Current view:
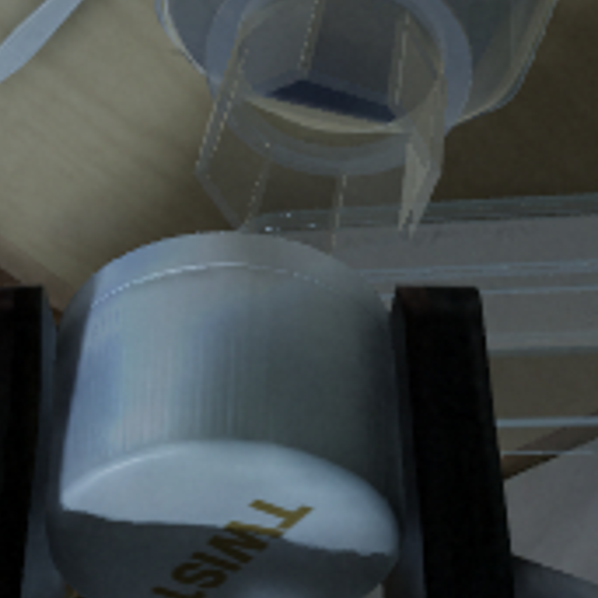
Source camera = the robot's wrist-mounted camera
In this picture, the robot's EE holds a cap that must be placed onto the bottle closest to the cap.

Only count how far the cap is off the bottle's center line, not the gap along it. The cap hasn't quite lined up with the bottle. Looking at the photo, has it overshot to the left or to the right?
It has overshot to the left.
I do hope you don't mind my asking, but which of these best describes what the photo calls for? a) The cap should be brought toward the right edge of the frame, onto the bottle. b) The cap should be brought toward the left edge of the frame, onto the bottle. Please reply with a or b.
a
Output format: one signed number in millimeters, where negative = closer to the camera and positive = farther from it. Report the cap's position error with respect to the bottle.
4
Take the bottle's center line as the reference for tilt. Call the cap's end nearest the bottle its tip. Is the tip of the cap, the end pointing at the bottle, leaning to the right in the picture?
No
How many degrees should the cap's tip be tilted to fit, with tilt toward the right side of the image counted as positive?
10°
